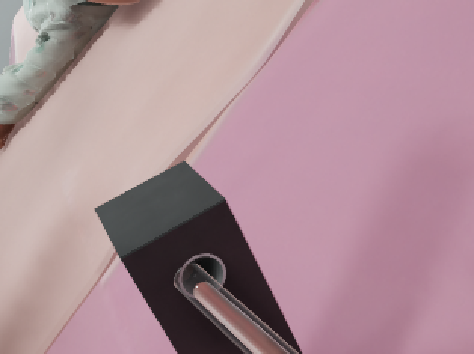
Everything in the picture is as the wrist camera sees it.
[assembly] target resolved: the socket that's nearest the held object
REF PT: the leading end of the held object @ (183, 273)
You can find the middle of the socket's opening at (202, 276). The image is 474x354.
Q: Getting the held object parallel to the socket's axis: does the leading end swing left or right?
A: right
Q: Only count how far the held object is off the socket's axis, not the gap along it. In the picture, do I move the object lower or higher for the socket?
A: Move it lower in the picture.
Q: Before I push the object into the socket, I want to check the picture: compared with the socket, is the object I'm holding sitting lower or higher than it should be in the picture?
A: higher
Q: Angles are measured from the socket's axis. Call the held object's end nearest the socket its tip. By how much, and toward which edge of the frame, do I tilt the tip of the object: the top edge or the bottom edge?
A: 22° toward the bottom edge
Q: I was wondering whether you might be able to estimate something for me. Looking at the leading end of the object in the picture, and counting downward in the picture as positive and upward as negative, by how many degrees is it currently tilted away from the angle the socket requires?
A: -22°
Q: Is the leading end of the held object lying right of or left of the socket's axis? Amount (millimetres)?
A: left, 5.6 mm
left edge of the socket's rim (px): (181, 280)
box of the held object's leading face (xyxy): [171, 260, 196, 286]
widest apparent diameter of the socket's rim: 44 px
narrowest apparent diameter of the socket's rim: 38 px
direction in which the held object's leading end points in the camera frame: [-0.72, -0.53, 0.45]
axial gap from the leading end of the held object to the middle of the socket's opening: 5.3 mm
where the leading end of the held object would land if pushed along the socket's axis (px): (177, 264)
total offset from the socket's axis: 6.8 mm
